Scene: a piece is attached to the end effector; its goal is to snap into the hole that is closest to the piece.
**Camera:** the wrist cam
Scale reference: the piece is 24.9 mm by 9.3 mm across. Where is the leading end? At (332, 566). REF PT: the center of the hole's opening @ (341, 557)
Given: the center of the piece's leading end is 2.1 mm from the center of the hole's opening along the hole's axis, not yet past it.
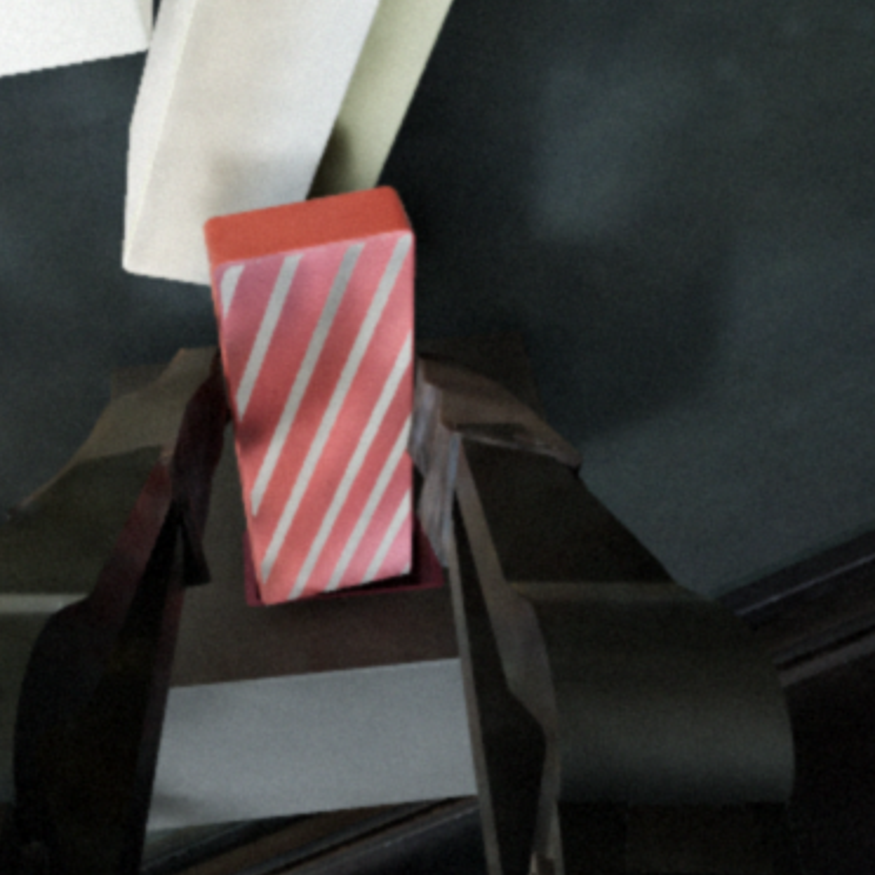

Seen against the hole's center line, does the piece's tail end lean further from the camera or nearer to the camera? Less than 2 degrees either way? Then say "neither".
neither

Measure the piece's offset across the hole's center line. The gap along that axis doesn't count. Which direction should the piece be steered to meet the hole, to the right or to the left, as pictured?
It should be steered to the right.

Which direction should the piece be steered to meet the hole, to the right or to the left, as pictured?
It should be steered to the right.

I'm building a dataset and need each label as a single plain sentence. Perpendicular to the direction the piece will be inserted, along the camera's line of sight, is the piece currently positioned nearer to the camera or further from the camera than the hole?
It is positioned nearer to the camera.

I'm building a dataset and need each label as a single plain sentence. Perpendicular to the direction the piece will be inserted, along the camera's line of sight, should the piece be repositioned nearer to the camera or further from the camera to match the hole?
It should be repositioned further from the camera.

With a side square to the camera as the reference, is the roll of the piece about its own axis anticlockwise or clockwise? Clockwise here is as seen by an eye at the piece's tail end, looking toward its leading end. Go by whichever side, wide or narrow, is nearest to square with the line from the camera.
Anticlockwise

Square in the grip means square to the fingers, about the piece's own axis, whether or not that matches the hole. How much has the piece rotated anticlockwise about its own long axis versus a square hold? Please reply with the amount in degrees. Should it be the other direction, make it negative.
13

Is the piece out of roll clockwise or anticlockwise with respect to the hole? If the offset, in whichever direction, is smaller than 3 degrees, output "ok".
Anticlockwise

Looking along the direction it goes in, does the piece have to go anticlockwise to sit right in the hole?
No
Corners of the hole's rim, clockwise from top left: (253, 533), (422, 516), (433, 583), (256, 601)
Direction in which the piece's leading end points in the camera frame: [0.03, 0.72, 0.70]
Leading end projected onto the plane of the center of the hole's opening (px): (332, 574)
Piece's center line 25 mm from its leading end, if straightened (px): (326, 471)
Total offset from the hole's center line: 4 mm
